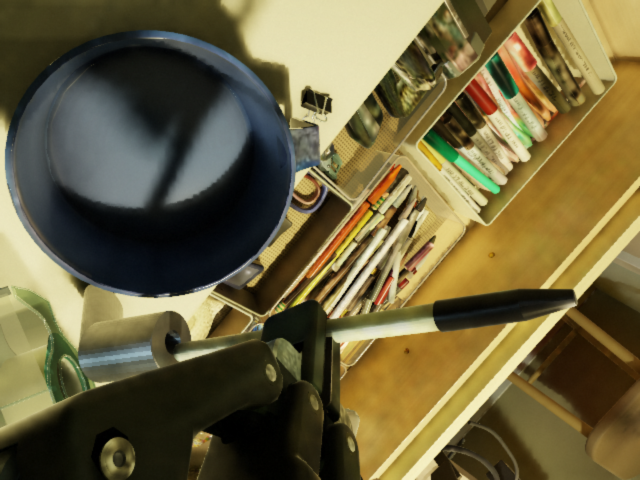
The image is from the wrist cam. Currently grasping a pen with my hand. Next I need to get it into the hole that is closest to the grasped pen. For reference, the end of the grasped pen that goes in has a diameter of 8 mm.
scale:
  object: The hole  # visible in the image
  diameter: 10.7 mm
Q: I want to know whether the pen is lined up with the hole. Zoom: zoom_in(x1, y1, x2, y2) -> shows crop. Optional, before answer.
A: zoom_in(140, 280, 240, 380)
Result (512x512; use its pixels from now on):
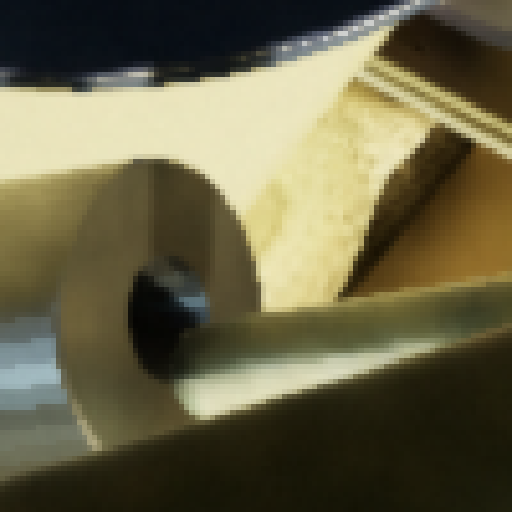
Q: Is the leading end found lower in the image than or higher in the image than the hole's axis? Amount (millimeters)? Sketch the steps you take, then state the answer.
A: Leading end at (208, 370), hole at (169, 318)
Gap along the axis ≈ 3.5 mm
Pushed straight in, it lands at (173, 375)
Its miss has a component of 57.3 px down in the image
Scale that way ≈ 12.09 px/mm
Offset = 57.3 / 12.09 = 4.7 mm
Answer: lower, 4.7 mm
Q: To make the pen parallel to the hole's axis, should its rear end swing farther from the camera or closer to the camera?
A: farther
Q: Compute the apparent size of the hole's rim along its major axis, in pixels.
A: 129 px
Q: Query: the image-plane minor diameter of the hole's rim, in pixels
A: 80 px
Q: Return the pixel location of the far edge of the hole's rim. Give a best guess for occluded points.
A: (208, 313)
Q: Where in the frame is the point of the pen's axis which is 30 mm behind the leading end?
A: (454, 336)
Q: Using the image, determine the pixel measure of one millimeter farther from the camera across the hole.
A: 7.5
